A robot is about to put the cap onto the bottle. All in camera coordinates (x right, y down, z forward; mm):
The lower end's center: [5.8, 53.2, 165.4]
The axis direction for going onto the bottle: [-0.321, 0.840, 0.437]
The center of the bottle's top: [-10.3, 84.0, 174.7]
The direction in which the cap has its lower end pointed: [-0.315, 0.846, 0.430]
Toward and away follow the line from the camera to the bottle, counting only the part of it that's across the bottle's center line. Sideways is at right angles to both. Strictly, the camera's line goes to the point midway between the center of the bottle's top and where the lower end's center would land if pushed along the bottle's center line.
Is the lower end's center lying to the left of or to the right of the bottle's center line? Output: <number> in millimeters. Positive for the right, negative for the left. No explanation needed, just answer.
+2.8
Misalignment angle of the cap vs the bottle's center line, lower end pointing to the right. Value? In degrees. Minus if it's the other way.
+1
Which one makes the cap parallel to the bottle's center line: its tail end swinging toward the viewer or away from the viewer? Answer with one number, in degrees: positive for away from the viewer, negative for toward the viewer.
0
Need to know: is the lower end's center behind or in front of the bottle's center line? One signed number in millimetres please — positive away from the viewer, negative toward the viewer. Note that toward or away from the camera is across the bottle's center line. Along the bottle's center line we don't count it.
+7.3
